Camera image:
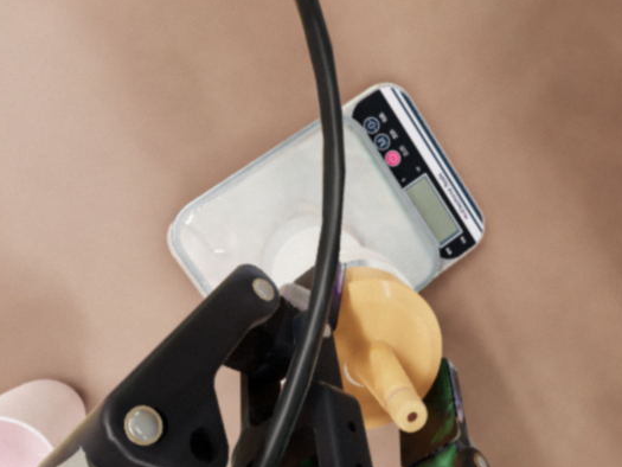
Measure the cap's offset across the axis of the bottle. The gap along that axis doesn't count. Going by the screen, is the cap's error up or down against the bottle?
The error is down on the screen.

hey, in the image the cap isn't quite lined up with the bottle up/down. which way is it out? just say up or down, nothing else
down

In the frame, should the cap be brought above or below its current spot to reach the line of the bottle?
Above

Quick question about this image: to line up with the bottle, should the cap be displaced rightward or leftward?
It should be displaced rightward.

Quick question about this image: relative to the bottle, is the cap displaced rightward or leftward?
It's displaced leftward.

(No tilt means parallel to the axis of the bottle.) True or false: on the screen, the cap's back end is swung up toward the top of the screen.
False

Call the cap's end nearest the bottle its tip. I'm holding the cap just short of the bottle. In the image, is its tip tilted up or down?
Up
